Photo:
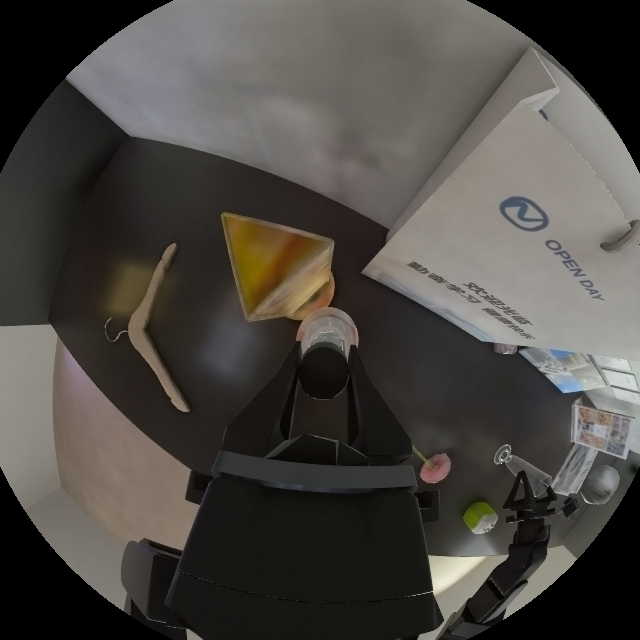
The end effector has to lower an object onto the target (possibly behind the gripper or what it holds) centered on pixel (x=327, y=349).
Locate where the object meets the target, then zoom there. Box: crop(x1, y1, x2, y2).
crop(270, 300, 370, 400)
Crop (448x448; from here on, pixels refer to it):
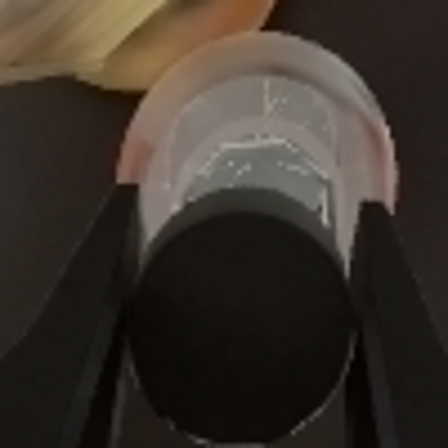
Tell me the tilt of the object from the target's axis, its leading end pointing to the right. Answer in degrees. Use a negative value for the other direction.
0.4
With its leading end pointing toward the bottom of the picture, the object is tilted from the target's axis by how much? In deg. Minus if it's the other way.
-5.2
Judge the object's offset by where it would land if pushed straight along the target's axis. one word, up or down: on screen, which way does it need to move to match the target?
up
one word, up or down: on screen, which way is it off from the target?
down
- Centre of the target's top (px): [259, 222]
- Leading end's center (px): [241, 300]
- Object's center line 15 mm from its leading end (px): [240, 335]
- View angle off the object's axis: 17.2°
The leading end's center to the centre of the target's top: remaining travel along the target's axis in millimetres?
Can't tell exactly when looking along the axis: roughly 18 to 37 mm. A side view would help.
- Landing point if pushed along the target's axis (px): [242, 262]
